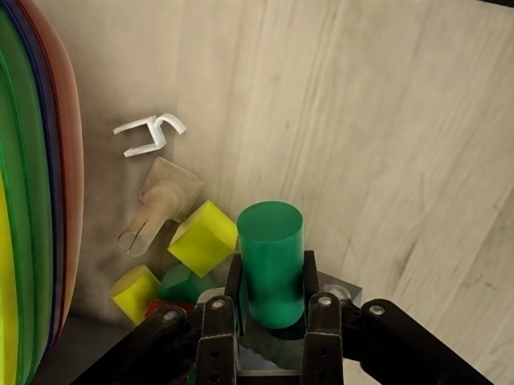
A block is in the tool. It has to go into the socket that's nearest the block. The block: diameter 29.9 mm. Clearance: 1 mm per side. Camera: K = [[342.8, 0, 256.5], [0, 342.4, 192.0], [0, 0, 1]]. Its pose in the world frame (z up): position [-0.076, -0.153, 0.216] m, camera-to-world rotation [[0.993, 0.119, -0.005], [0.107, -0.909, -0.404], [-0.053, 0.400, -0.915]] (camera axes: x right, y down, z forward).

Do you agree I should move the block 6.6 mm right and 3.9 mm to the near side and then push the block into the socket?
Not yet. Tilt the block's rear end 2.6° right and 10.6° to the far side, pivoting on its leading end. Then make that move, and slide it straight in.
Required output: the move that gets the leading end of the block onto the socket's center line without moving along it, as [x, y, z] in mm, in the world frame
[6.5, 0.9, 4.0]
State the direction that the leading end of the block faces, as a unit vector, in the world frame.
[0.18, -0.97, -0.18]
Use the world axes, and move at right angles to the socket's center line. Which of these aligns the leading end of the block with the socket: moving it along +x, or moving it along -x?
+x
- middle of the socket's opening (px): (288, 316)
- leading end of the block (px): (276, 305)
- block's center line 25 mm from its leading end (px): (273, 273)
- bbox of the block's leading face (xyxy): [249, 283, 304, 329]
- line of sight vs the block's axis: 37.8°
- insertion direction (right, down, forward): [0.03, 0.92, 0.40]
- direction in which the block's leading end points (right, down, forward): [0.09, 0.83, 0.56]
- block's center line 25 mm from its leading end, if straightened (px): (276, 266)
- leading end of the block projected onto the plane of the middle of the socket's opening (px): (276, 311)
